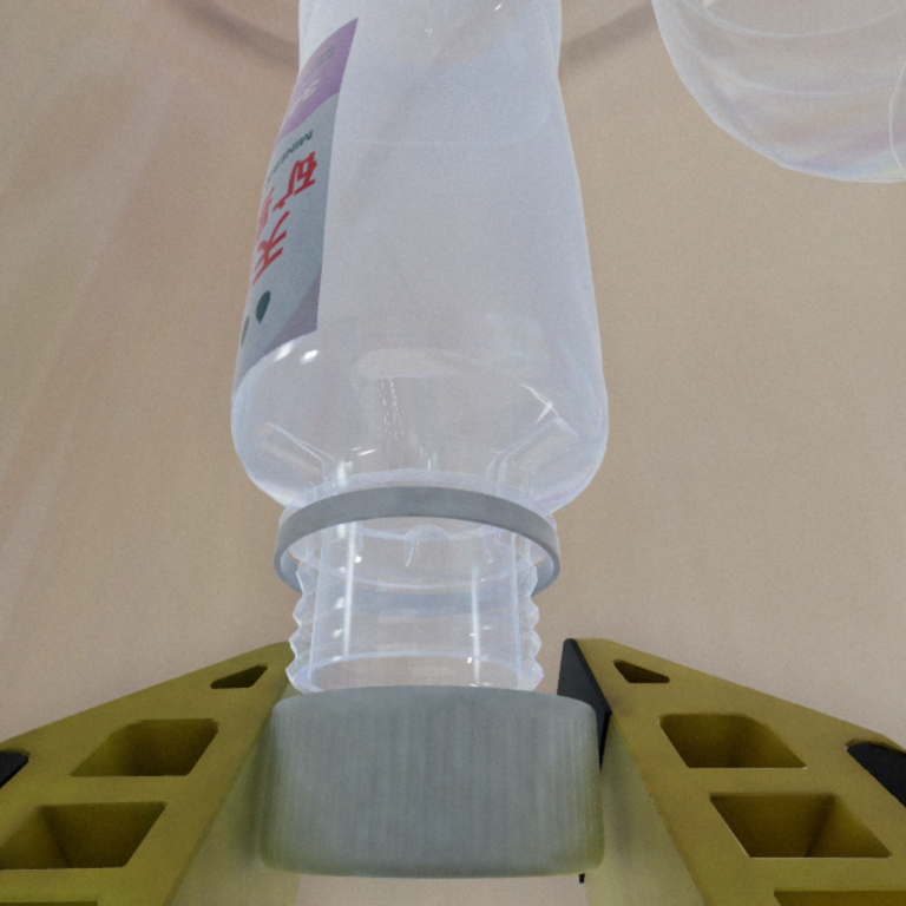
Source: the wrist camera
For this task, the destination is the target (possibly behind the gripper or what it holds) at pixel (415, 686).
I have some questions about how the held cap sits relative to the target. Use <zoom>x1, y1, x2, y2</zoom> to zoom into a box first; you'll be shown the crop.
<zoom>150, 436, 620, 906</zoom>
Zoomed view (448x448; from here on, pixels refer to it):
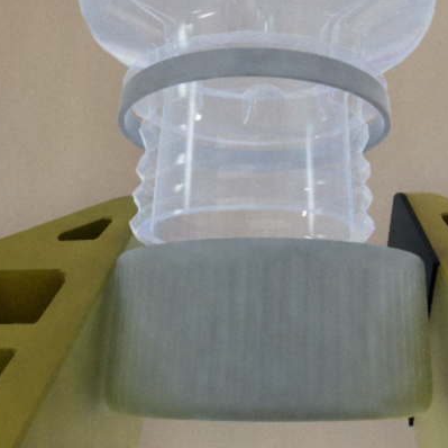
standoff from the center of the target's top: 2.9 mm
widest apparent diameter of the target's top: 246 px
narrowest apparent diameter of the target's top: 54 px
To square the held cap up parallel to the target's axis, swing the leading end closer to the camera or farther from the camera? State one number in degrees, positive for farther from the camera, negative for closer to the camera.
2
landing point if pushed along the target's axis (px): [271, 238]
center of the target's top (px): [252, 238]
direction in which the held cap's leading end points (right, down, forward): [0.01, -0.88, 0.47]
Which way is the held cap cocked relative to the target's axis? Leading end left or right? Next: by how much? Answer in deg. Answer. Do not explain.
0 degrees
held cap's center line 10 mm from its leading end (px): [269, 361]
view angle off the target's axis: 78 degrees
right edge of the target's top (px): [374, 238]
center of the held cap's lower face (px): [271, 264]
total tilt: 2 degrees
